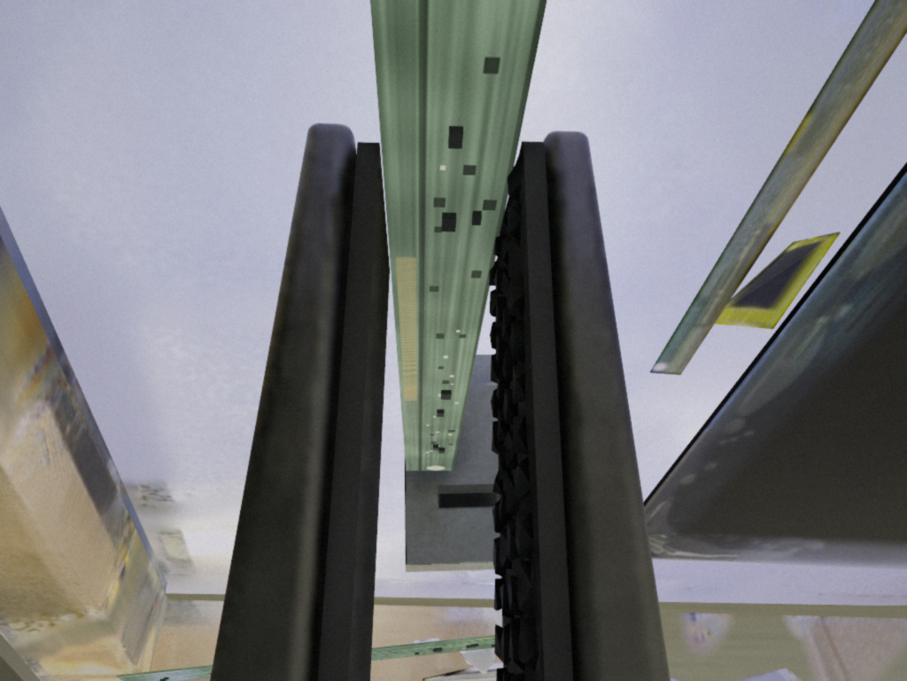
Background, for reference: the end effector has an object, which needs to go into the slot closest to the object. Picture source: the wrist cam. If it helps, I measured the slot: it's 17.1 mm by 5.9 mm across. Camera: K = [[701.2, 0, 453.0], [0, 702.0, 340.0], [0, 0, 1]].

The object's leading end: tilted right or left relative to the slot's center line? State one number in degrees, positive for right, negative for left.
1
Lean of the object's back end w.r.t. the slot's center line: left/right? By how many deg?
Left, 1°
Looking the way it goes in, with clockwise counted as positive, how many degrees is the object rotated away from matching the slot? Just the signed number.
+2
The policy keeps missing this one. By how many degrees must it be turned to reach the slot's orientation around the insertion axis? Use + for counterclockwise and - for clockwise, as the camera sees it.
2°
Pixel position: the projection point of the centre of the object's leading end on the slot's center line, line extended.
(471, 493)
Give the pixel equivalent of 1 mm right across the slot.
3.8
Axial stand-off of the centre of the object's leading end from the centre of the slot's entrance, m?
Unclear from nearly end-on: about 0.0000 to 0.0120 m. A look from the side would help.
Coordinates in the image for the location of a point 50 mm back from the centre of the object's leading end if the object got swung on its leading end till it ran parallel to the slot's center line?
(437, 415)
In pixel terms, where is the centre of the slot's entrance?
(470, 495)
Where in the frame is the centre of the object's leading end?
(429, 468)
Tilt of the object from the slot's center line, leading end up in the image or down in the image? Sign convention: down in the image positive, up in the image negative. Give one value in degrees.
1
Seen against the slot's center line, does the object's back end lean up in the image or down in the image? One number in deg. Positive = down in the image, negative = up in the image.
-1
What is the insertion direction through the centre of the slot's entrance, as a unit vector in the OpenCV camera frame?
[-0.06, 0.38, 0.92]
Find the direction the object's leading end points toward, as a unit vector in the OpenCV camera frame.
[-0.05, 0.39, 0.92]
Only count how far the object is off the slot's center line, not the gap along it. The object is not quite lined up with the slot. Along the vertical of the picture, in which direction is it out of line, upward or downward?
Upward
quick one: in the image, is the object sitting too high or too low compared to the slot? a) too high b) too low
a
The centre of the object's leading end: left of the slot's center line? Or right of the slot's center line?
Left
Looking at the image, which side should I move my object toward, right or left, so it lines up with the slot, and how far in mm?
Right, 10.9 mm
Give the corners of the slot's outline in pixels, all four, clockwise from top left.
(437, 485), (502, 483), (503, 506), (438, 508)
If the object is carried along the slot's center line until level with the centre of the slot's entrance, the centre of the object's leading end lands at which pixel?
(429, 471)
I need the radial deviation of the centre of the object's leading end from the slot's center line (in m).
0.0126 m
